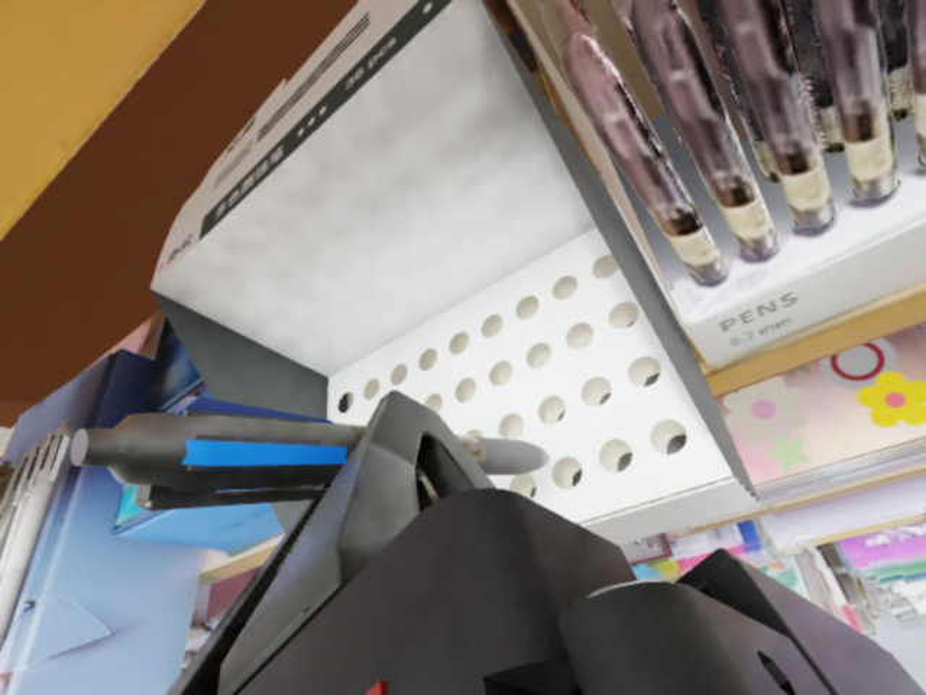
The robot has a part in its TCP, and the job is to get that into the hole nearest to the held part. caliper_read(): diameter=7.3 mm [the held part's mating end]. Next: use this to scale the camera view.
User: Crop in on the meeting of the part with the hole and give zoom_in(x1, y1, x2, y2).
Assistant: zoom_in(470, 390, 620, 540)
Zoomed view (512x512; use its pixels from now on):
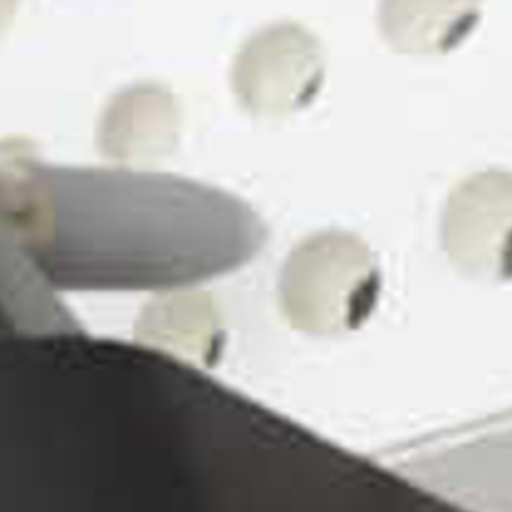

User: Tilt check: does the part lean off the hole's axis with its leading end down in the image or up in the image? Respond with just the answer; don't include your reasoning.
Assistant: Up

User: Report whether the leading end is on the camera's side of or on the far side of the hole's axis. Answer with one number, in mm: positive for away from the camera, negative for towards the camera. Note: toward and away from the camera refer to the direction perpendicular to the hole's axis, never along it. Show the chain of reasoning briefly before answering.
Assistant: Leading end at (261, 233), hole at (328, 283)
Gap along the axis ≈ 11.7 mm
Pushed straight in, it lands at (313, 261)
Its miss has a component of 22.6 px away from the camera
Scale that way ≈ 8.5 px/mm
Offset = 22.6 / 8.5 = 2.7 mm
So: 2.7

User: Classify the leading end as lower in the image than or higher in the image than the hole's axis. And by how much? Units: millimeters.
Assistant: 1.3 mm higher

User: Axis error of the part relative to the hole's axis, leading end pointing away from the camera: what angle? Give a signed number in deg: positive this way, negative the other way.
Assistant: 9

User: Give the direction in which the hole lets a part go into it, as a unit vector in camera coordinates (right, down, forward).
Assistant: [0.59, 0.40, 0.70]

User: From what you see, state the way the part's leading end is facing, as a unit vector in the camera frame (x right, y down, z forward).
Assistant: [0.55, 0.18, 0.82]

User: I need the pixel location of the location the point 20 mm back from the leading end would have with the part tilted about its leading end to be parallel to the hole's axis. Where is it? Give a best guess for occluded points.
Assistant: (160, 178)

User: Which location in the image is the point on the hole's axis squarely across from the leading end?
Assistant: (276, 255)
